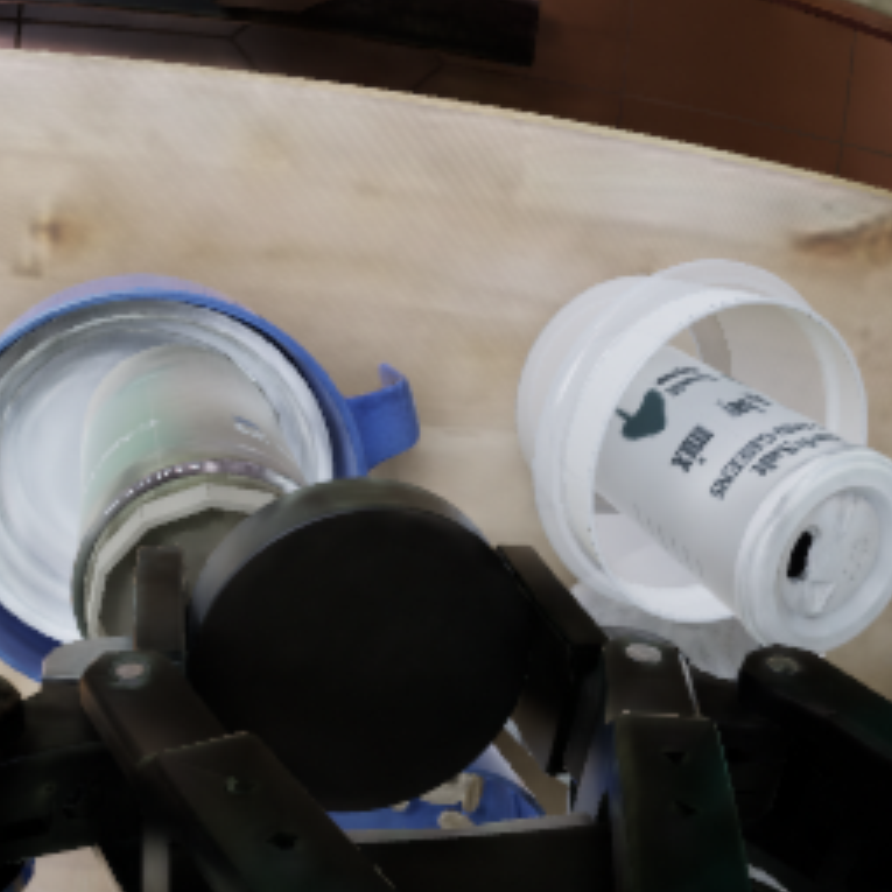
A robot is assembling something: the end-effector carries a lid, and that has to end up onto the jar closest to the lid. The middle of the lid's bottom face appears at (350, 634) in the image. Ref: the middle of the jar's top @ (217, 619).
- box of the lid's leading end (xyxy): [184, 476, 507, 771]
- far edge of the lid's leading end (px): (388, 762)
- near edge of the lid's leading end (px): (304, 485)
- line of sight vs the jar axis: 29.0°
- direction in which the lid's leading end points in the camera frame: [-0.06, -0.23, 0.97]
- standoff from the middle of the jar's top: 20.1 mm
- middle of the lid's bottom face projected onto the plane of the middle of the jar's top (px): (323, 576)
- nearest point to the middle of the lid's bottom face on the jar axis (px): (231, 681)

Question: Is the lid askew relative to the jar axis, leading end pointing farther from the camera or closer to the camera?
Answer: farther

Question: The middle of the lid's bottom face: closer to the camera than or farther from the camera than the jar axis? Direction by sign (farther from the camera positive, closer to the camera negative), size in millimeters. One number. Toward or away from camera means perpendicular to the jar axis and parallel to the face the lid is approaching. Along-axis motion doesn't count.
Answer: -1.4

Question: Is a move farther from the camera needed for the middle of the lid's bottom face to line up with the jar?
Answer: yes

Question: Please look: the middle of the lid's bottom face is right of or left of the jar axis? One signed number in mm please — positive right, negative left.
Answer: +19.2
